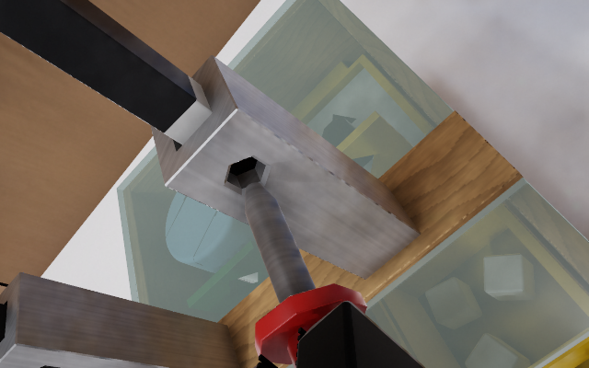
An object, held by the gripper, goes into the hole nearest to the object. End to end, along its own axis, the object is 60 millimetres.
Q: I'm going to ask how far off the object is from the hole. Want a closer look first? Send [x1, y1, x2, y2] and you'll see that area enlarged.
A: [160, 100, 370, 310]
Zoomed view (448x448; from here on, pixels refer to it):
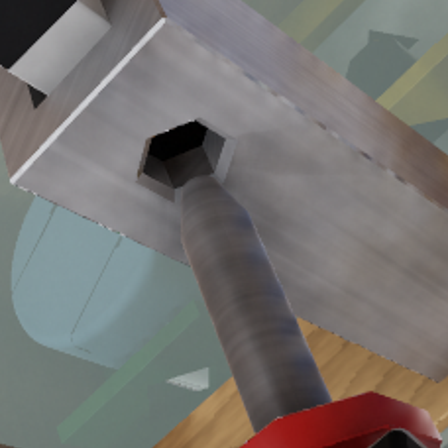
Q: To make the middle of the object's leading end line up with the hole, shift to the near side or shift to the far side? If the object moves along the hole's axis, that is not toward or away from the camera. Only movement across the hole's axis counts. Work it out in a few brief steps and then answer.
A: Leading end at [198, 187], hole at [186, 160]
Gap along the axis ≈ 5.3 mm
Pushed straight in, it lands at [181, 148]
Its miss has a component of 13.1 px to the near side
Scale that way ≈ 8.21 px/mm
Offset = 13.1 / 8.21 = 1.6 mm
Answer: far side
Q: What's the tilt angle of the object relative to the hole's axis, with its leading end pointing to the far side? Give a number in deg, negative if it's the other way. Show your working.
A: Leading end at [198, 187]
20 mm back along its center line: [278, 379]
If it were straight, that would be at [276, 368]
The difference has a component of 12.3 px to the far side
At about 7.8 px/mm, that's 12.3 / 7.8 = 1.6 mm
Its tail end leans asin(1.6 / 20) = 5° that way, so its leading end points to the near side
Answer: -5
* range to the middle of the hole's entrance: 9.4 cm
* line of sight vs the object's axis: 50°
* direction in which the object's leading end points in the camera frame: [-0.34, -0.70, 0.63]
